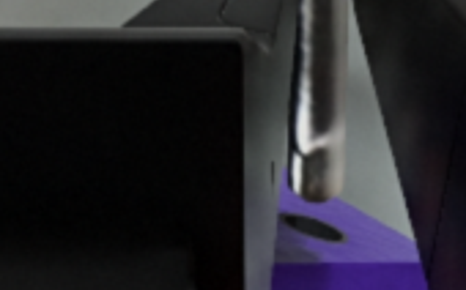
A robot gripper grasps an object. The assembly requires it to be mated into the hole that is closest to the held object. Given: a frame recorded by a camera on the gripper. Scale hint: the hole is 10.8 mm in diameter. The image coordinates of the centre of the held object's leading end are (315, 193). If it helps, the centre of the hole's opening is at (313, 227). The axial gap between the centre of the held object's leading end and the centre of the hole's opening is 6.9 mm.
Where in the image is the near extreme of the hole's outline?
(311, 235)

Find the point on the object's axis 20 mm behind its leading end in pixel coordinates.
(317, 87)

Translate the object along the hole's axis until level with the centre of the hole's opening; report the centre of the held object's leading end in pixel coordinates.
(305, 232)

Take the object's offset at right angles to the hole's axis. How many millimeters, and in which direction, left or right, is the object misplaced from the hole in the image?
1 mm, left

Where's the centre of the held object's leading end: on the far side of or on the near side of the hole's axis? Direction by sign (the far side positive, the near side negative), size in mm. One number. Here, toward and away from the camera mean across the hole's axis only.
-5

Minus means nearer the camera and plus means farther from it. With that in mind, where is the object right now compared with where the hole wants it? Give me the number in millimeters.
-5 mm

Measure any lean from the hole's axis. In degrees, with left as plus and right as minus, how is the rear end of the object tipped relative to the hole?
+11°

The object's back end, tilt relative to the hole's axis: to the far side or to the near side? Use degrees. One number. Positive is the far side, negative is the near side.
-21

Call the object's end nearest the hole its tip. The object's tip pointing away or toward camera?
away

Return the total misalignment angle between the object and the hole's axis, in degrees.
24
